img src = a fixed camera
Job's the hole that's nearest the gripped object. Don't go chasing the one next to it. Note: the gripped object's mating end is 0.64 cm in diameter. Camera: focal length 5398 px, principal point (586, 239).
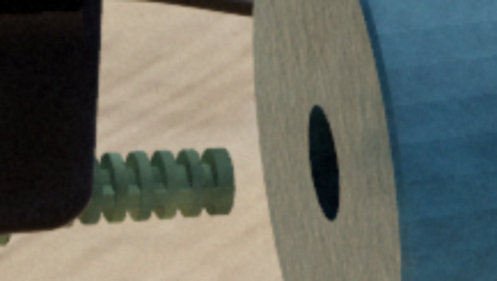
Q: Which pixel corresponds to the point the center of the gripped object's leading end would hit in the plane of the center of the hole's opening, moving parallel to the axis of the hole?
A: (325, 167)

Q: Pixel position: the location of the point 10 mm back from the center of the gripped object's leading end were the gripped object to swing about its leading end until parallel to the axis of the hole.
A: (109, 196)

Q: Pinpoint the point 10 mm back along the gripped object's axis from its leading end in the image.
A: (110, 187)

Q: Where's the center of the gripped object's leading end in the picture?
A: (226, 181)

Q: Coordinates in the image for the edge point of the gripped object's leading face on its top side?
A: (224, 147)

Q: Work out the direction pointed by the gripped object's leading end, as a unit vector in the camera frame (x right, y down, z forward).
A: [0.94, -0.06, 0.33]

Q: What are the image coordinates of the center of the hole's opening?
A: (323, 163)

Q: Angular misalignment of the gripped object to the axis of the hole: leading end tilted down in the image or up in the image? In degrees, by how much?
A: down, 4°

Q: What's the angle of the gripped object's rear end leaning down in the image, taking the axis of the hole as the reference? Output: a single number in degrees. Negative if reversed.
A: -4

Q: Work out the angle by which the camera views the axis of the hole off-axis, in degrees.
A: 76°

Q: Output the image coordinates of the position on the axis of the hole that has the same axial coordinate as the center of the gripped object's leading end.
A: (224, 176)

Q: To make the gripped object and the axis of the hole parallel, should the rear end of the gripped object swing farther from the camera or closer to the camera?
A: farther

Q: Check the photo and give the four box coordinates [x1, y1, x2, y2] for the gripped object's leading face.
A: [217, 147, 235, 214]

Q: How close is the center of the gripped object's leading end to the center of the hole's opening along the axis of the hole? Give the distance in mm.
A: 8.6 mm

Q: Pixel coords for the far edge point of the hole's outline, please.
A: (310, 164)

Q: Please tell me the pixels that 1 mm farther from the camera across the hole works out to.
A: 2.8

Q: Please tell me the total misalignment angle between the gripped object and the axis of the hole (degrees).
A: 5°
